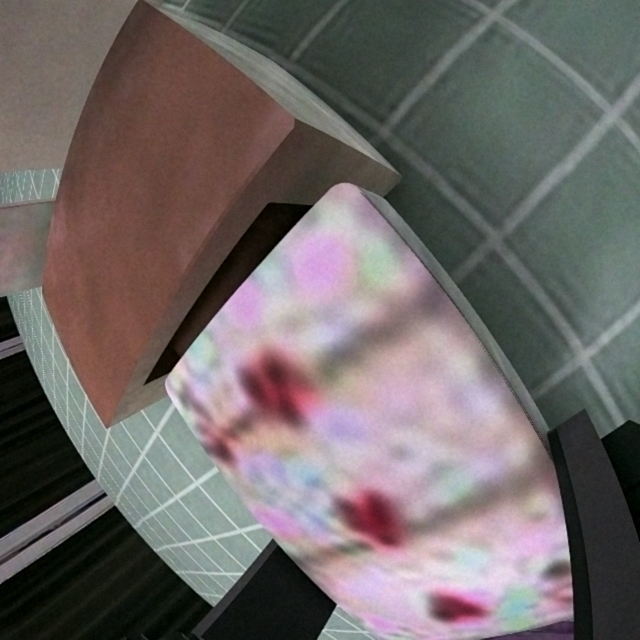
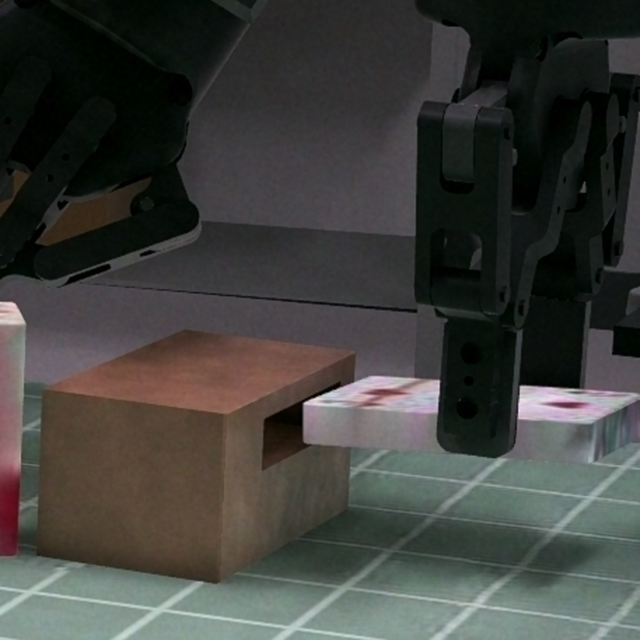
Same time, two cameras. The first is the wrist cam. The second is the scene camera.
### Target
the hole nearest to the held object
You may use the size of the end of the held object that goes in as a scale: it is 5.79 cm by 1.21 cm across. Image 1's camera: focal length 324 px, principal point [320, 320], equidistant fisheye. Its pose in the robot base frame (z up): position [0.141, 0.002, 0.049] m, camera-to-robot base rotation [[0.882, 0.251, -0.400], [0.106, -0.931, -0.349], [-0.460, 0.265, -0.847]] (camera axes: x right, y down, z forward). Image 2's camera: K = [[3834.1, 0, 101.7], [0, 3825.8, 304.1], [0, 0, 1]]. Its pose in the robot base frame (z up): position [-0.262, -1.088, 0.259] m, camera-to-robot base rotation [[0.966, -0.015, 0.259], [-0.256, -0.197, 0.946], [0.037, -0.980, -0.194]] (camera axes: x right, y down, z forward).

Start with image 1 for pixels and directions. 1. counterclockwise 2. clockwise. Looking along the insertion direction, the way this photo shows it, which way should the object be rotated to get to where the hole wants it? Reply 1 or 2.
1
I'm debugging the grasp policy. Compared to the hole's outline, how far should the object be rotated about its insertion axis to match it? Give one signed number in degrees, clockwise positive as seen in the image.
-2°
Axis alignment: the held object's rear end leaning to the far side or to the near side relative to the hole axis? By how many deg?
3° to the near side
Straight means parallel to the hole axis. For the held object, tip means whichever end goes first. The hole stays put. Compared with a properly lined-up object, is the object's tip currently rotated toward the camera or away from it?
The tip is rotated 3° away from the camera.
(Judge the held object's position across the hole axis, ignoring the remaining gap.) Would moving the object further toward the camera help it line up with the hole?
No
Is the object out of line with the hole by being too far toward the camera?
Yes
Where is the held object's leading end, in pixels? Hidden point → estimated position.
[243, 301]
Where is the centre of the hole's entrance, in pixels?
[209, 312]
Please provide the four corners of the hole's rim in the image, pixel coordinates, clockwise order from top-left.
[268, 202], [320, 205], [185, 365], [142, 386]
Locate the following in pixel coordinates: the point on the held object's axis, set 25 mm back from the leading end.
[325, 419]
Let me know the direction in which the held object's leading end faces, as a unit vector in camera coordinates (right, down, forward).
[-0.59, -0.80, 0.14]
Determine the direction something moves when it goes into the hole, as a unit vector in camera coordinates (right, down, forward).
[-0.61, -0.79, 0.08]
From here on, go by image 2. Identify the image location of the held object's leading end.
[335, 408]
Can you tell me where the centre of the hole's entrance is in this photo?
[302, 425]
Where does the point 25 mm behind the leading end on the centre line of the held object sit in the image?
[413, 414]
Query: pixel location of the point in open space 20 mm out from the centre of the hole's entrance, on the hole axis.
[364, 433]
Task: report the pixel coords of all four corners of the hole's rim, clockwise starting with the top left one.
[263, 418], [340, 381], [338, 431], [261, 471]
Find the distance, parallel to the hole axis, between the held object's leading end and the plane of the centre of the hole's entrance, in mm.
6 mm
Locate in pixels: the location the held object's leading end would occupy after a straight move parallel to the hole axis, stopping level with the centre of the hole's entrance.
[317, 406]
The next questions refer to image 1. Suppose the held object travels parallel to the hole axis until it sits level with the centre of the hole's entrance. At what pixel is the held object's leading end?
[225, 277]
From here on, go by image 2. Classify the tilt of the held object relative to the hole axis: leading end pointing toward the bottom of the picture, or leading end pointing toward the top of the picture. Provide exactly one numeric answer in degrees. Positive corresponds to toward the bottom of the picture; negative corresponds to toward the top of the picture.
3
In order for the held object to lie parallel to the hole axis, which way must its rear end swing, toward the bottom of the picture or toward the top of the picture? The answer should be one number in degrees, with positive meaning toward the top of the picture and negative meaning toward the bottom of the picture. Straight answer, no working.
-3
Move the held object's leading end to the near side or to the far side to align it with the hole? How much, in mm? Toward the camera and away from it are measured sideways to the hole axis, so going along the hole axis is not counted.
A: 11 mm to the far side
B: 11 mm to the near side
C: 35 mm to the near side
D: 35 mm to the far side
B
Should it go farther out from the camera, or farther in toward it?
Farther in toward the camera, 11 mm.
